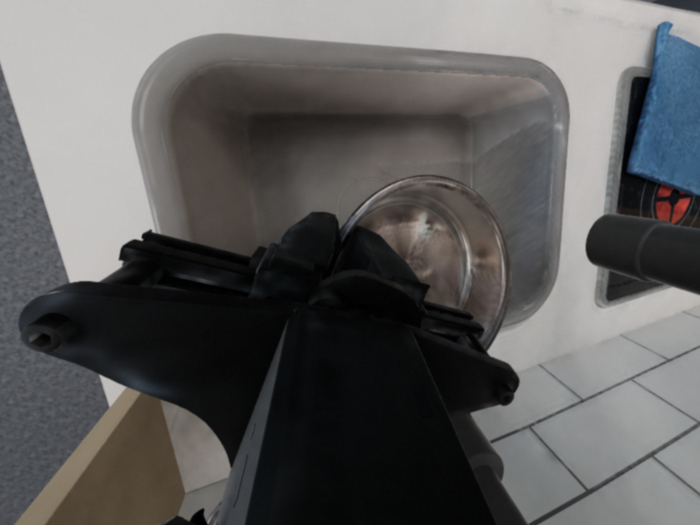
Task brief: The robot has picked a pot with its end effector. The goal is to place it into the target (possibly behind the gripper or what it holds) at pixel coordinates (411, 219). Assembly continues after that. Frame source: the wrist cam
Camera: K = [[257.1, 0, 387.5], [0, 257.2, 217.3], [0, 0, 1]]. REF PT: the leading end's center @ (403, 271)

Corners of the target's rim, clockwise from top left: (140, 47), (565, 76), (548, 306), (217, 400)
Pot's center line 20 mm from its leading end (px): (422, 279)
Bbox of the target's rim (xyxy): [140, 47, 565, 400]
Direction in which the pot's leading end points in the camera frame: [-0.40, -0.01, 0.92]
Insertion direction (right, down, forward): [-0.31, -0.17, 0.93]
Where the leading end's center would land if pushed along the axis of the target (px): (397, 265)

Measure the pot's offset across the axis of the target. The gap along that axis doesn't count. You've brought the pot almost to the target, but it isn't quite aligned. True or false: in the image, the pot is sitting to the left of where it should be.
True

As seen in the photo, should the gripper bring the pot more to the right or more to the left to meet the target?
It should bring it more to the right.

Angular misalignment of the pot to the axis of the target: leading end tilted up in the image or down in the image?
Down

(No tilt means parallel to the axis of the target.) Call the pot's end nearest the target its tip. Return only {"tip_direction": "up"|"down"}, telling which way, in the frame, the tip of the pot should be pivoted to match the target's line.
{"tip_direction": "up"}

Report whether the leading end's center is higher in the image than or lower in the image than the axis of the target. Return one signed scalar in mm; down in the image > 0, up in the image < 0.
27.0
